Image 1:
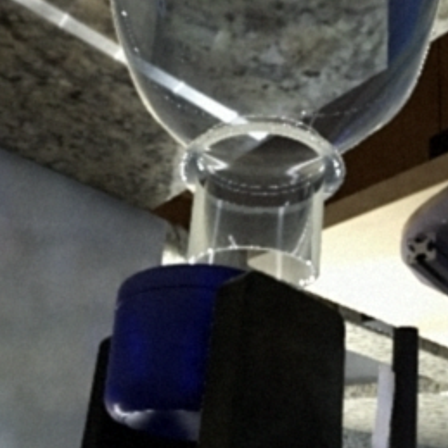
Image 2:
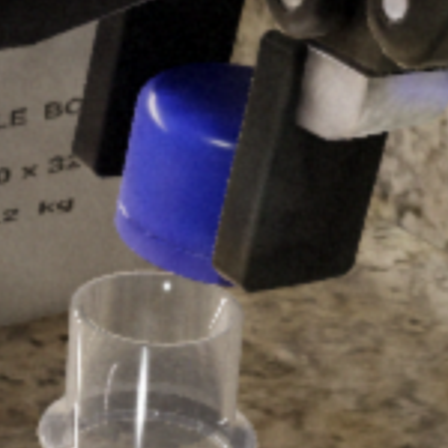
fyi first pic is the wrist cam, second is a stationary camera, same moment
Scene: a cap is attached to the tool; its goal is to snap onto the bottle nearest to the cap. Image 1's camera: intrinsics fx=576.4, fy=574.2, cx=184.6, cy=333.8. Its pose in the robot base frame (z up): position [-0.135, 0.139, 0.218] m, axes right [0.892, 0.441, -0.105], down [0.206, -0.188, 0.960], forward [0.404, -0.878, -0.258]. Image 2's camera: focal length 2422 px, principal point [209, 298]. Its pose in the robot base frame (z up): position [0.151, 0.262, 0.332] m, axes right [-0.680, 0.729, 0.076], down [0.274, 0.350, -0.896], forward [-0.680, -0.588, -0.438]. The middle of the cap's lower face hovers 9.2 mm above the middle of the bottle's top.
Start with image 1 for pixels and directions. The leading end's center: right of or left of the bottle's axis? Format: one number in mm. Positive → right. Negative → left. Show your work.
Leading end at [203, 303], bottle at [252, 272]
Gap along the axis ≈ 9.2 mm
Pushed straight on, it lands at [208, 255]
Its miss has a component of 44.7 px left
Scale that way ≈ 5.4 px/mm
Offset = 44.7 / 5.4 = 8.3 mm
Final answer: -8.3

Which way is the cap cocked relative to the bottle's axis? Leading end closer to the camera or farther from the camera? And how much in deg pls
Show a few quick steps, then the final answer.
If it were straight, the cap would be seen about 72° from end-on
It's seen about 66° from end-on
Its tail end leans 72 - 66 = 6° closer to the camera, so its leading end points farther from the camera
Final answer: Farther, 6°

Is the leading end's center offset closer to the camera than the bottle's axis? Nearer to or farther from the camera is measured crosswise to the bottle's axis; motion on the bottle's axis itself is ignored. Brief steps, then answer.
Image 1: leading end at [203, 303], bottle at [252, 272]
Image 2: leading end at [218, 236], bottle at [157, 308]
Let g be the gap along the axis, d the offset away from image 1's camera, and s the offset to the right in image 1
s ≈ -8.3 mm
In image 1 it looks 6.1 mm out along the axis: 0.93 g + 0.37 d + 0.01 s = 6.1
In image 2 it looks 8.0 mm across the axis (right is positive): -0.97 d - 0.23 s = 8.0
Solving: g = 9.1 mm, d = -6.3 mm
Final answer: Yes
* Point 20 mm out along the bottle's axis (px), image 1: [243, 374]
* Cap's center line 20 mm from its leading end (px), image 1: [194, 413]
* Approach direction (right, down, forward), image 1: [0.10, -0.96, 0.26]
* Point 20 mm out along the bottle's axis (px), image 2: [167, 182]
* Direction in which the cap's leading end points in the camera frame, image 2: [-0.17, 0.86, 0.47]
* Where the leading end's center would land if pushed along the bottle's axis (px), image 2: [213, 293]

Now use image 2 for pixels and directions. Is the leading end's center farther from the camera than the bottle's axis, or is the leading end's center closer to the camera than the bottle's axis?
Farther

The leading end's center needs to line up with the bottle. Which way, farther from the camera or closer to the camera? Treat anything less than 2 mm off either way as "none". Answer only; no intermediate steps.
Closer
